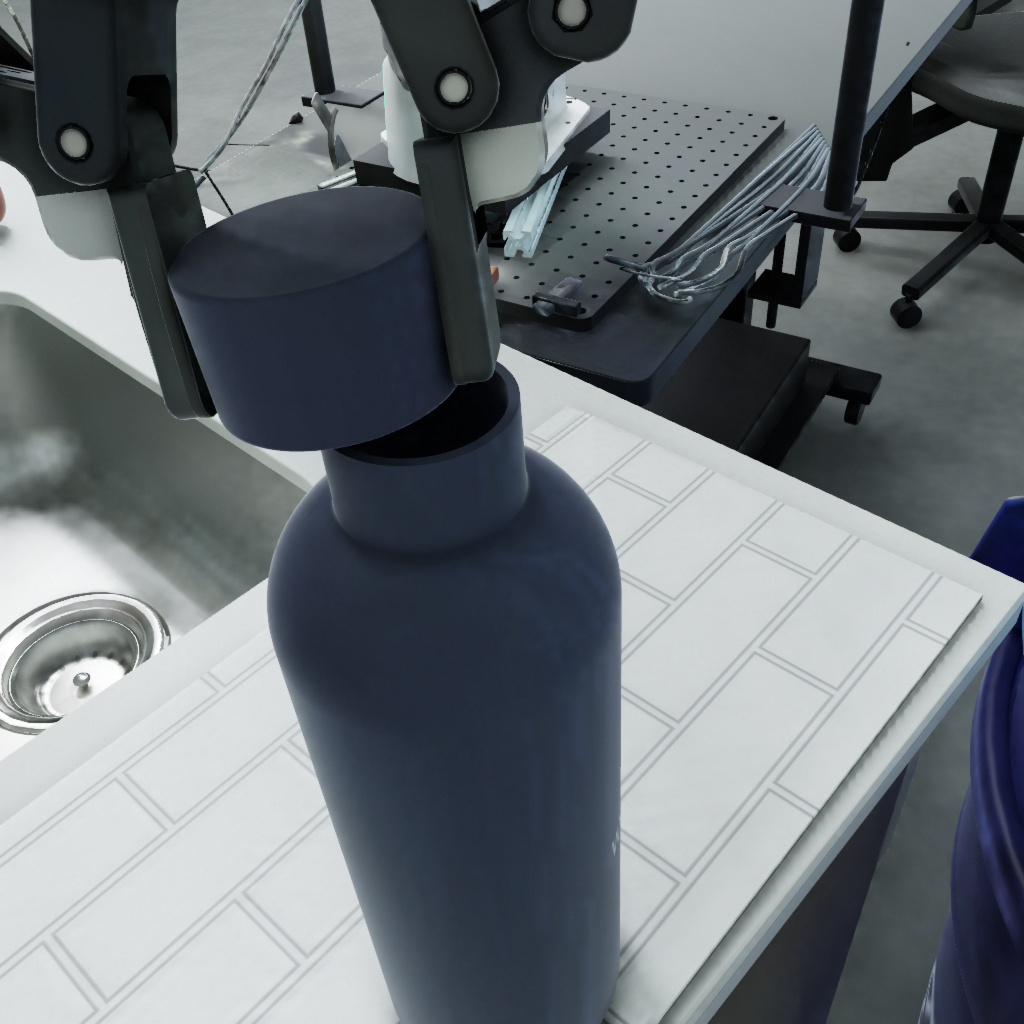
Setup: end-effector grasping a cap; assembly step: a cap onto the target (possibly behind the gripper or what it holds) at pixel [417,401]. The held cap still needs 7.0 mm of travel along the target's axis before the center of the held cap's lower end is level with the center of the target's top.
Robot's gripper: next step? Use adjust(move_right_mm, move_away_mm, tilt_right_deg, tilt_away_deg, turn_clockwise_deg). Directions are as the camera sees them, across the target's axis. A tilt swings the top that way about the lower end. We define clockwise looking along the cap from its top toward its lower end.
adjust(11.9, 0.9, 4, -5, 0)
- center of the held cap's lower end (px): (343, 382)
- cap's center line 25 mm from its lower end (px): (304, 244)
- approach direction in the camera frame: [0.07, 0.75, 0.66]
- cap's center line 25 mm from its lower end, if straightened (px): (315, 248)
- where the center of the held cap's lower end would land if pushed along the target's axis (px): (350, 415)
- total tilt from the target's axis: 6°
